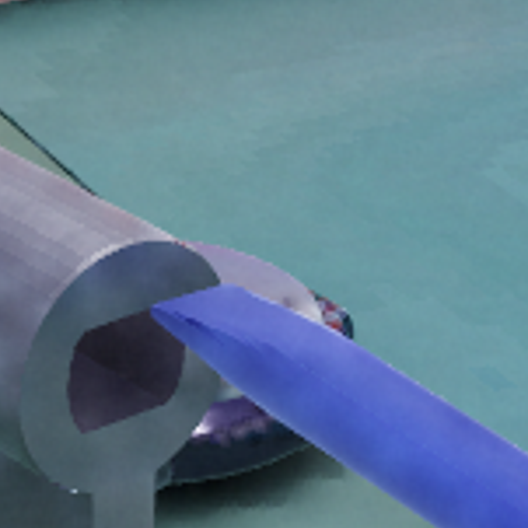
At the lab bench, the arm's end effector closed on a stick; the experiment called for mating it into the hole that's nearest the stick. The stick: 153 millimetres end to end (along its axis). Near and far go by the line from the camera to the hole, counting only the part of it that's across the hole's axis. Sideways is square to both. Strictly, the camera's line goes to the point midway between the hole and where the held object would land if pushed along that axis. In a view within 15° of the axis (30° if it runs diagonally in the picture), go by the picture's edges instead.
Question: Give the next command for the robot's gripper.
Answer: Swing the stick's rear end 4° up in the image, pivoting on its leading end. Move the stick 7.4 mm down in the image. Then push it straight in.
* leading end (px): [189, 297]
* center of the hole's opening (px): [126, 367]
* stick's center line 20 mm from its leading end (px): [346, 401]
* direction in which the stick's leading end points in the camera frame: [-0.56, -0.38, 0.73]
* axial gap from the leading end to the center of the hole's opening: 2.4 mm
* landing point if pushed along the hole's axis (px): [170, 287]
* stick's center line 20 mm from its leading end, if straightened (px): [355, 386]
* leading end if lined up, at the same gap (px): [145, 378]
